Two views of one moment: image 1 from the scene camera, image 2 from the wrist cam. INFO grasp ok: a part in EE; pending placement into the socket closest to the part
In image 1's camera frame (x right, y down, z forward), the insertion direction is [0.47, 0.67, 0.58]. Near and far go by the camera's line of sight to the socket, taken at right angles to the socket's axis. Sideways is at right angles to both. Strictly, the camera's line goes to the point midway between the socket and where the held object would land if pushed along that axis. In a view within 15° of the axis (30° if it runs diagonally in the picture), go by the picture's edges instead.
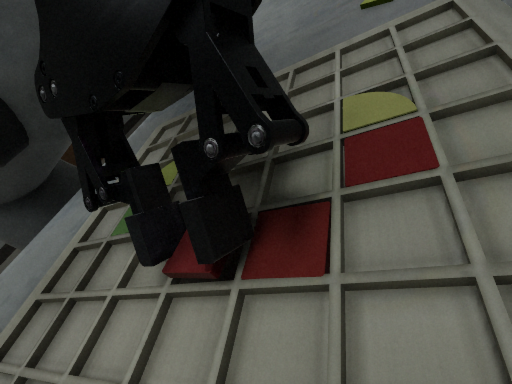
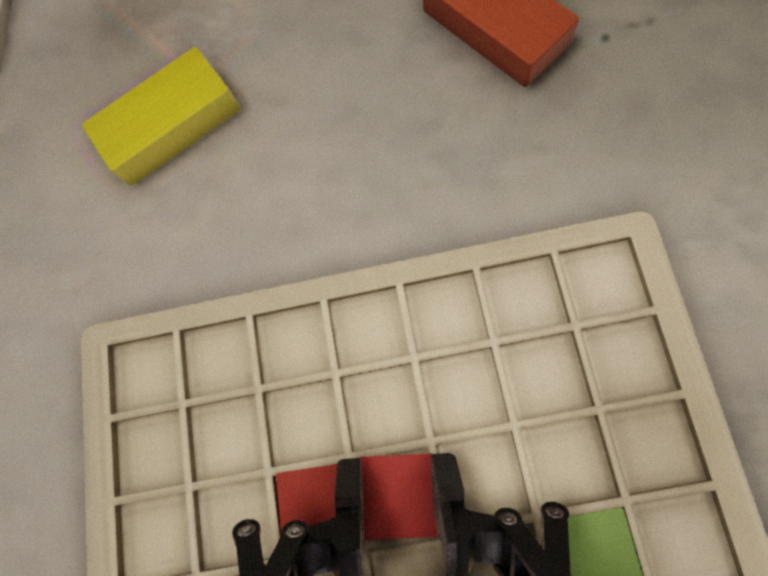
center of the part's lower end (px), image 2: [397, 494]
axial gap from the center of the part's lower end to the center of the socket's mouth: 2.4 mm
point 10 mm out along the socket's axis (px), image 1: [195, 230]
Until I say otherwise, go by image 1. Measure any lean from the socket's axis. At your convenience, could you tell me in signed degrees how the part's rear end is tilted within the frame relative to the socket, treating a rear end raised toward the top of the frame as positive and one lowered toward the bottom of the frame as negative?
-3.9°
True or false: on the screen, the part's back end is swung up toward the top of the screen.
False
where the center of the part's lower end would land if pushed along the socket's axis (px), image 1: [211, 247]
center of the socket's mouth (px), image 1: [212, 247]
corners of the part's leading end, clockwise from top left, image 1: [200, 218], [247, 210], [218, 278], [168, 277]
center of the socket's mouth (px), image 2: [397, 493]
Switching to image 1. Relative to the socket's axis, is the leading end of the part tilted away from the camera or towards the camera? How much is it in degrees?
towards, 5.8°
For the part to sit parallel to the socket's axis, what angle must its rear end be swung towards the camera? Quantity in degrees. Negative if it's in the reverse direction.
5.8
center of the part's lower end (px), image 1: [208, 244]
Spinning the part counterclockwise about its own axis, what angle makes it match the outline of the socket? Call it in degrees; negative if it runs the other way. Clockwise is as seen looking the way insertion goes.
8.3
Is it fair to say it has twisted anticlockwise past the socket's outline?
No
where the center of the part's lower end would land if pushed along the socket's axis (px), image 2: [397, 493]
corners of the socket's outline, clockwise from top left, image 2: [352, 460], [428, 446], [444, 528], [366, 543]
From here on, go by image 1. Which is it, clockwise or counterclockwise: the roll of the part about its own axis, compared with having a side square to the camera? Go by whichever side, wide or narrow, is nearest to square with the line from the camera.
counterclockwise
